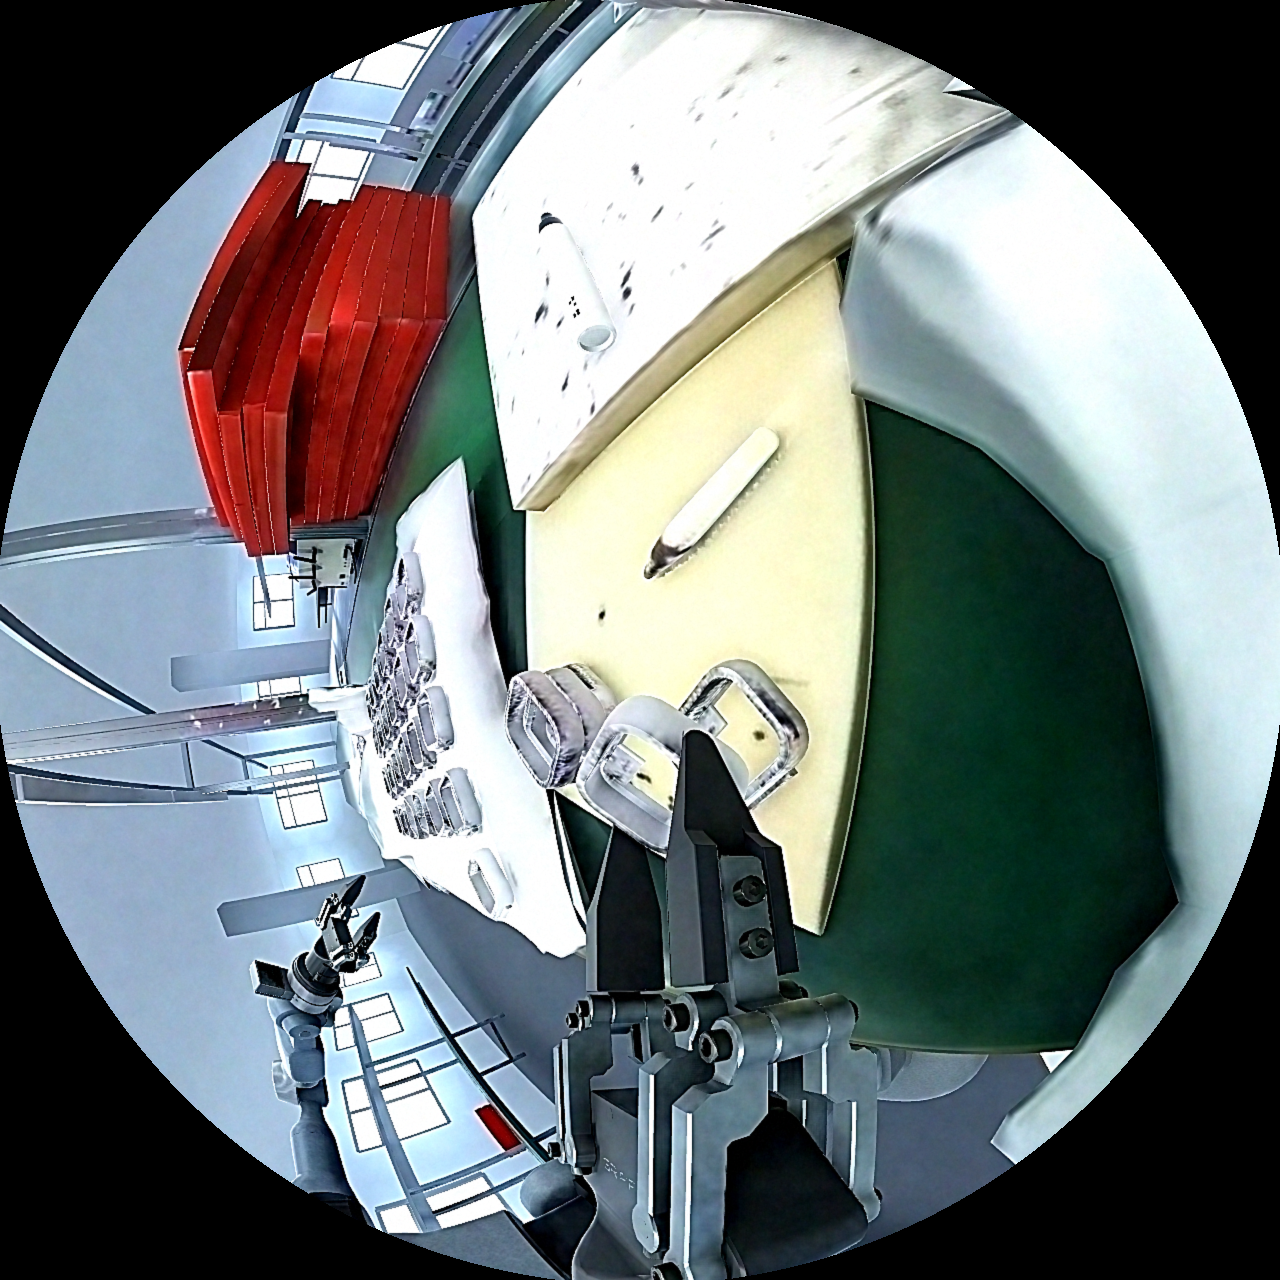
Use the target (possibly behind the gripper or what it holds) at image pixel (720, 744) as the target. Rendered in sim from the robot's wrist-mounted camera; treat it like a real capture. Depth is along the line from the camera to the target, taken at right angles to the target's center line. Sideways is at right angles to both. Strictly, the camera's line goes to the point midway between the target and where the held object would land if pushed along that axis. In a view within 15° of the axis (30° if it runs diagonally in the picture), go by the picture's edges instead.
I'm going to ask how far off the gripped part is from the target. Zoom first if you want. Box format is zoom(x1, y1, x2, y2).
zoom(550, 580, 830, 860)
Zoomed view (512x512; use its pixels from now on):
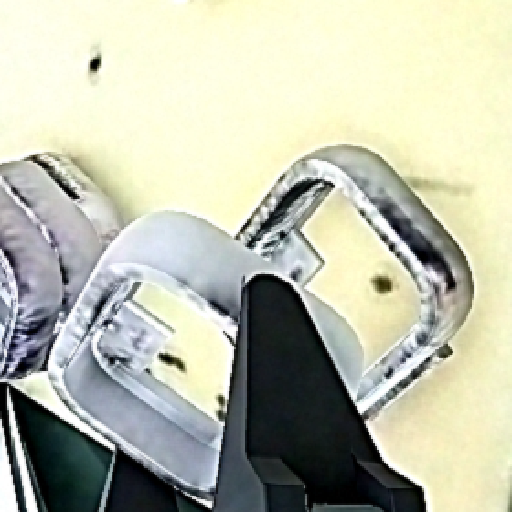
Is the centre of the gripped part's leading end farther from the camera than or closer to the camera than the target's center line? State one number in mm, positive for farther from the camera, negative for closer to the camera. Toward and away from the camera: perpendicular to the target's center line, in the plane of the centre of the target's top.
2.1
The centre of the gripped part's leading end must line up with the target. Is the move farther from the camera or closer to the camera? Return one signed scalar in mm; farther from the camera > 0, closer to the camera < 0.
-2.1
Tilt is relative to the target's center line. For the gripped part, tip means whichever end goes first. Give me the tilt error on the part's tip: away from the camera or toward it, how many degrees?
Away from the camera, 2°
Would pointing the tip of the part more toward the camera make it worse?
No
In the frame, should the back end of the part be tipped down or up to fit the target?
up
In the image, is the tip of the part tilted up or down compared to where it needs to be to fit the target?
up
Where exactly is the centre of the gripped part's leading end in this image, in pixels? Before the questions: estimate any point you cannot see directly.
(207, 349)
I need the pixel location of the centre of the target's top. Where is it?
(311, 300)
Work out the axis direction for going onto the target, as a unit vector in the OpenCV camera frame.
[0.73, -0.10, 0.67]
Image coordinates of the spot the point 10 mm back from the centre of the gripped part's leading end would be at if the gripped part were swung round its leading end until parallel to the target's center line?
(162, 368)
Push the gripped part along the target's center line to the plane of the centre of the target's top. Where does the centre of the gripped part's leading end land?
(304, 307)
